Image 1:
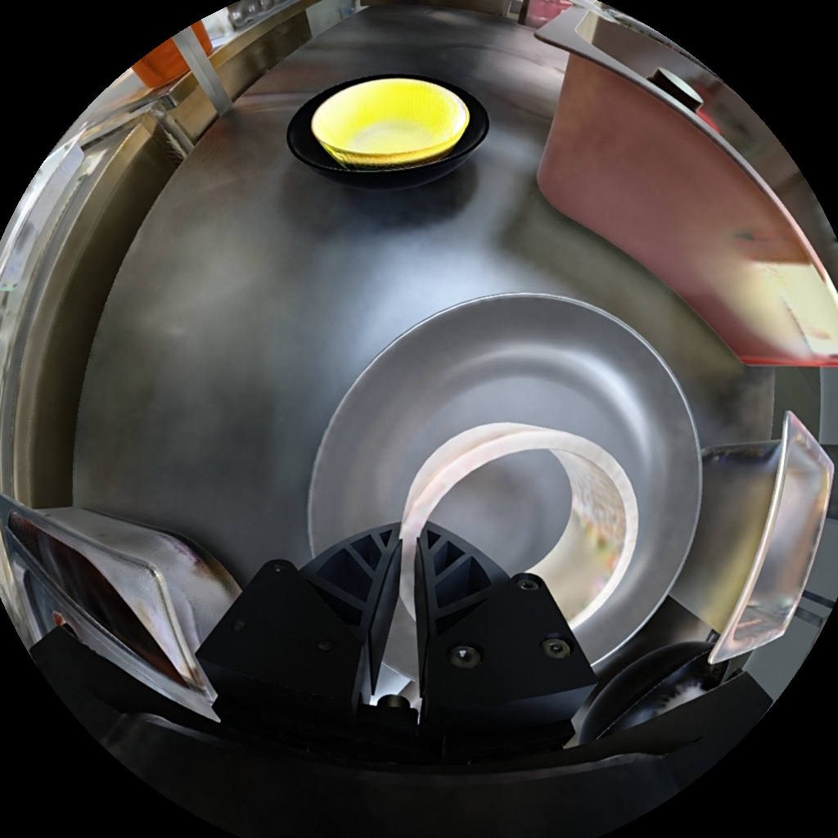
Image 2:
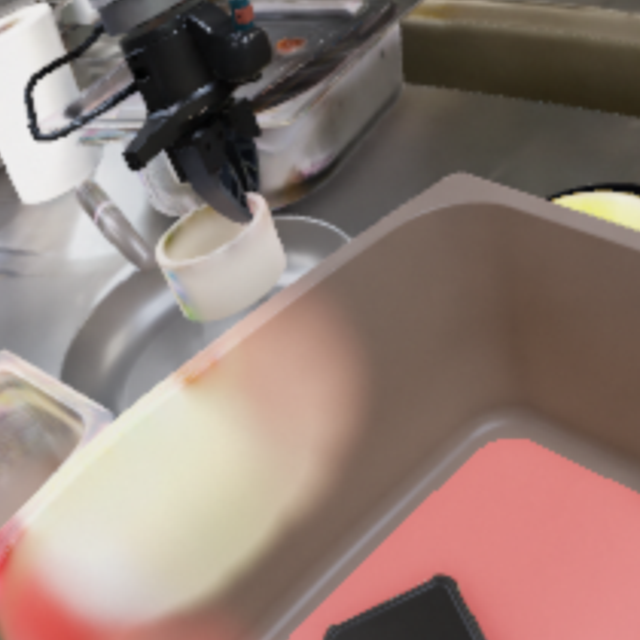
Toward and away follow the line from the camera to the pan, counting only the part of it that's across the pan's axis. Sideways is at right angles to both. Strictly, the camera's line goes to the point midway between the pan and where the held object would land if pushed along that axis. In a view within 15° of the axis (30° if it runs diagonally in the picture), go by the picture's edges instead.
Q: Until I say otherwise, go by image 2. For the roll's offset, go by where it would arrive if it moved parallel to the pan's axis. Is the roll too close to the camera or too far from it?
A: Too far
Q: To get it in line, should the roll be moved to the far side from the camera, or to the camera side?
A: To the camera side, 13.2 mm.
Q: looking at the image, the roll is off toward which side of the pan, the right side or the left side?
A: the right side
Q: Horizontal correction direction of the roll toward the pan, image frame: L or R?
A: L
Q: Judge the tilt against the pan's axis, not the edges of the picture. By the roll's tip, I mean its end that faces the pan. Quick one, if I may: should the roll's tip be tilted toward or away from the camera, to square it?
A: Away
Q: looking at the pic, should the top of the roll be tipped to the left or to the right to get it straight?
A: right
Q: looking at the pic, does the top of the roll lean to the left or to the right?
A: left
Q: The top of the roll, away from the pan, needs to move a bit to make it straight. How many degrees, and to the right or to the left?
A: 2° to the right
